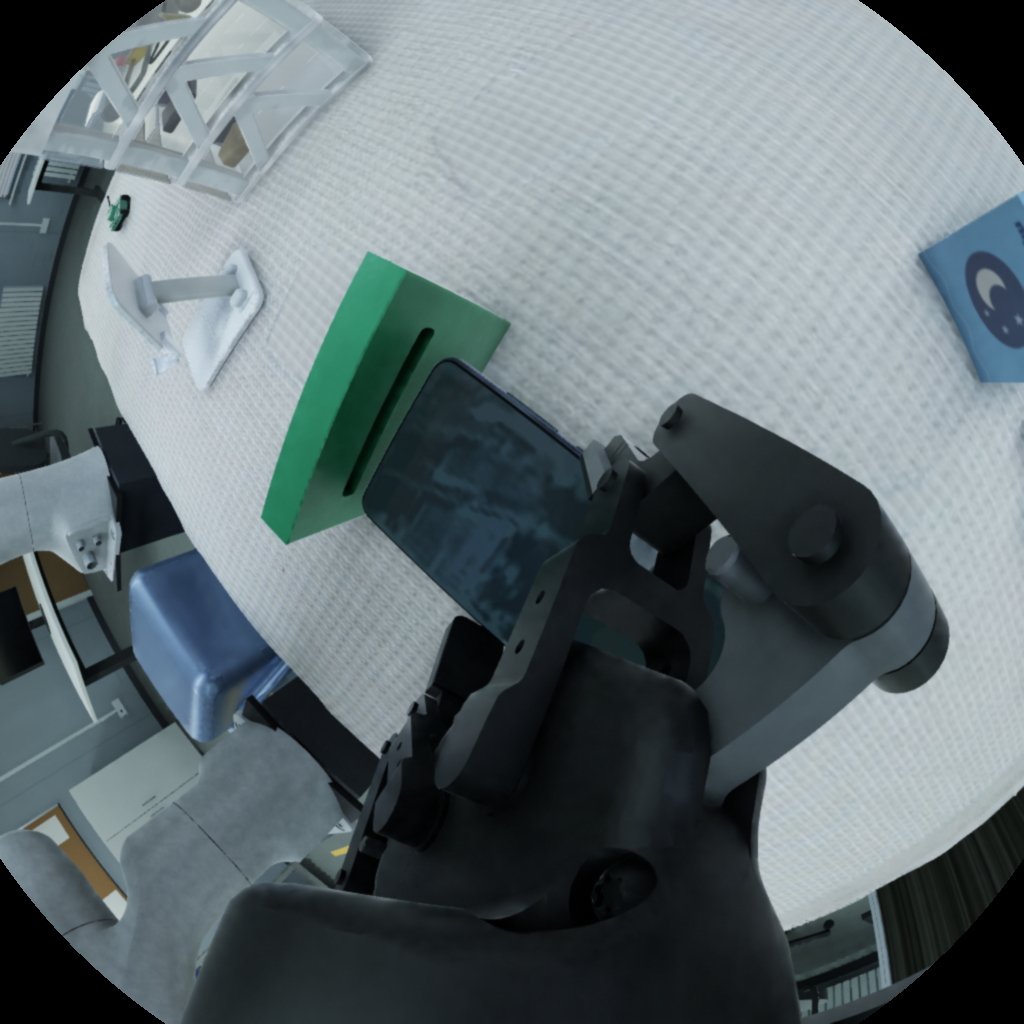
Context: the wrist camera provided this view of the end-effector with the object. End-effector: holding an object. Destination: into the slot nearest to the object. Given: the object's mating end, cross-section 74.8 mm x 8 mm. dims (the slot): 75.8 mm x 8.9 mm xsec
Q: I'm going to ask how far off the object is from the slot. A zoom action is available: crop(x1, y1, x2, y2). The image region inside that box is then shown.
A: crop(280, 330, 690, 740)
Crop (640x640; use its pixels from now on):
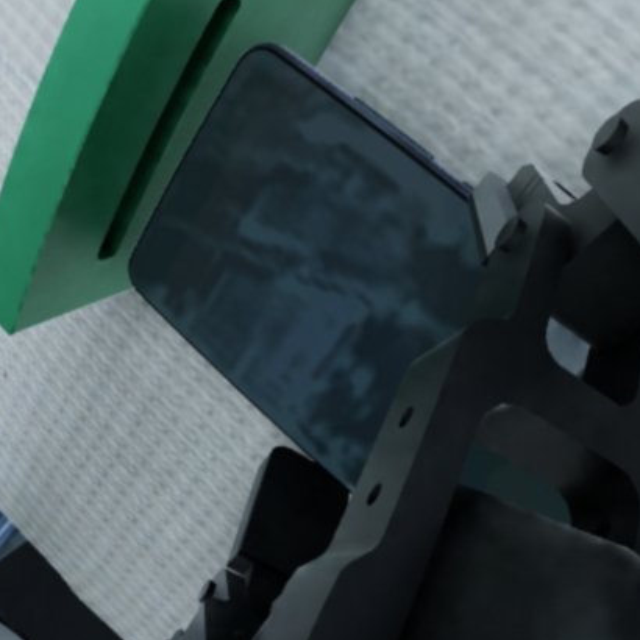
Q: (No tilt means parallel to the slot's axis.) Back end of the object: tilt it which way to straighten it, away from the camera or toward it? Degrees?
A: Away from the camera, 2°
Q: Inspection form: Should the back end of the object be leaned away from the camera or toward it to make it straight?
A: The back end should be leaned 2° away from the camera.
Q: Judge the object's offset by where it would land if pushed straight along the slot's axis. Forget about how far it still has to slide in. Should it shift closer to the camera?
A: Yes
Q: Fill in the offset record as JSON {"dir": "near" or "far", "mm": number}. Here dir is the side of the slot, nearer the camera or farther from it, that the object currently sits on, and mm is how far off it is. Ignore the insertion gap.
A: {"dir": "far", "mm": 6.9}
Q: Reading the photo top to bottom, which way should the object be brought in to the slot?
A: Toward the top
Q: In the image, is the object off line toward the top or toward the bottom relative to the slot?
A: Toward the bottom
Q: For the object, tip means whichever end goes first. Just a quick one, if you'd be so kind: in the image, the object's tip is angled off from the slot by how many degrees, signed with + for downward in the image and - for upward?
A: -3°
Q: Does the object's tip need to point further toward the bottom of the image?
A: Yes
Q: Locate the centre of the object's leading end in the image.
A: (185, 159)
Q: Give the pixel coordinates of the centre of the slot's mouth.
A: (161, 136)
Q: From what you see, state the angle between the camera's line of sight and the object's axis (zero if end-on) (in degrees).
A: 61
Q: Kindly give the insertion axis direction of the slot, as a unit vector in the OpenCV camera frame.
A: [-0.79, -0.60, 0.14]
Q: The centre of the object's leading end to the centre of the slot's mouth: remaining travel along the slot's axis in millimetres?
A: 5.6 mm
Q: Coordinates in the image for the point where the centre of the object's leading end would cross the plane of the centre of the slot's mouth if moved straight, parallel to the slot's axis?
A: (169, 147)
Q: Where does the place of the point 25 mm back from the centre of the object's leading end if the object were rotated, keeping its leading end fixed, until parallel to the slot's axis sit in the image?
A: (259, 216)
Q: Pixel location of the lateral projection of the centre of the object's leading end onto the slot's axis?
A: (177, 148)
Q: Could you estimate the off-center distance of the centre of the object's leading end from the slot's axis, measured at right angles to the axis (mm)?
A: 7.0
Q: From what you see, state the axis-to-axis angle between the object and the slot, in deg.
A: 4
